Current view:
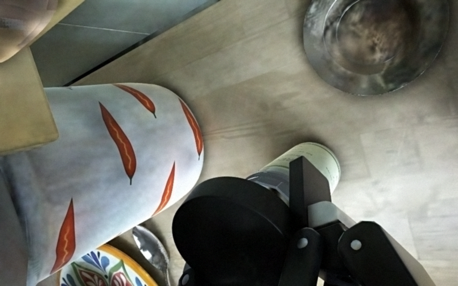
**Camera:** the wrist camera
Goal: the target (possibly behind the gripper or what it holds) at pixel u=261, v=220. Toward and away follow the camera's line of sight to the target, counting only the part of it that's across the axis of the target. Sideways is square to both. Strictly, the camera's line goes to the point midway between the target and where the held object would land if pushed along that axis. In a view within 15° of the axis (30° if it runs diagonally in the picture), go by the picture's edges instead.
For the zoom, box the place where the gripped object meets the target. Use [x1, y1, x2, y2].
[150, 46, 390, 286]
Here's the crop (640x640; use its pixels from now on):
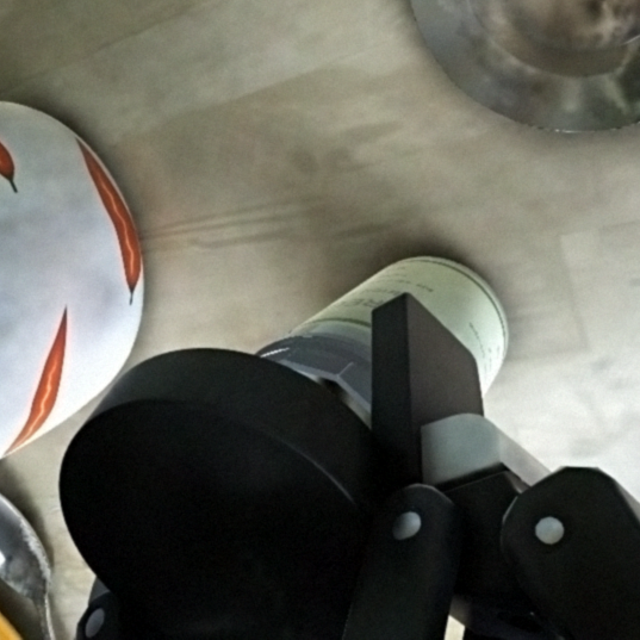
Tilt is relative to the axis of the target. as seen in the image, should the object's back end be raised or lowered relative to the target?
it should be raised.
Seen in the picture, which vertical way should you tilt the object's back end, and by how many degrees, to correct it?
Up, 15°
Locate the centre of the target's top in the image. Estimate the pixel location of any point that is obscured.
(298,464)
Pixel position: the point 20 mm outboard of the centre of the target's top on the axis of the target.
(253,510)
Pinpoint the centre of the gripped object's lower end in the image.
(241,481)
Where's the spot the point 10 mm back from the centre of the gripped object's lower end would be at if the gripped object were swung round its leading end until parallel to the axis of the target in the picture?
(209,511)
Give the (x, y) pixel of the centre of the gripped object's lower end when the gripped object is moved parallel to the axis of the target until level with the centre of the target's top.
(327,399)
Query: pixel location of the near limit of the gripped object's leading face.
(335,392)
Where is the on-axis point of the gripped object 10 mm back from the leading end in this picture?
(218,526)
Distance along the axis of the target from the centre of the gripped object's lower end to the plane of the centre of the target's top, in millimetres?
36.4 mm
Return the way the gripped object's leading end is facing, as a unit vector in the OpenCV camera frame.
[0.36, -0.45, 0.82]
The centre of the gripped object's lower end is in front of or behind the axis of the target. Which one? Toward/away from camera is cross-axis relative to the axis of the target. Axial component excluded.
in front
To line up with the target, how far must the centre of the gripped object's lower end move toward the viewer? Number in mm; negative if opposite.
-15.6
